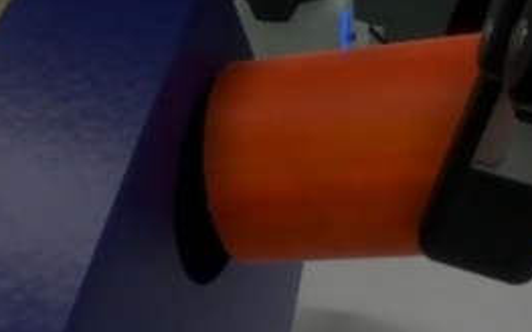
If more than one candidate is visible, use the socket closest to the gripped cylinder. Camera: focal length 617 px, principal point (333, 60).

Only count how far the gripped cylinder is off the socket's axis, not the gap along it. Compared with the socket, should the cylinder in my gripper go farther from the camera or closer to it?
It should go closer to the camera.

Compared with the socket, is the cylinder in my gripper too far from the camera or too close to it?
It's too far from the camera.

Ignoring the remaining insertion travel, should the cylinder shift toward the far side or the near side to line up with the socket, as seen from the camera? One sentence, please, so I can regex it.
It should shift toward the near side.

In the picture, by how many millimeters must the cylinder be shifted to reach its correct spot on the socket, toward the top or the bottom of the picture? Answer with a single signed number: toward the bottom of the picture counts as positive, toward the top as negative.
+4 mm

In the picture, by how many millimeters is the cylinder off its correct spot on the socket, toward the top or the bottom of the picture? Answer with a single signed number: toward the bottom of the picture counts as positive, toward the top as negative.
-4 mm

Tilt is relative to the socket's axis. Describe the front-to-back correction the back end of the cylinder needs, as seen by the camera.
Leaning away from the camera

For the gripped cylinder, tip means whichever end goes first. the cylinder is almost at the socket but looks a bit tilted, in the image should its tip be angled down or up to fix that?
its tip should be angled up.

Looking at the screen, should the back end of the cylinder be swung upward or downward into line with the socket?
downward
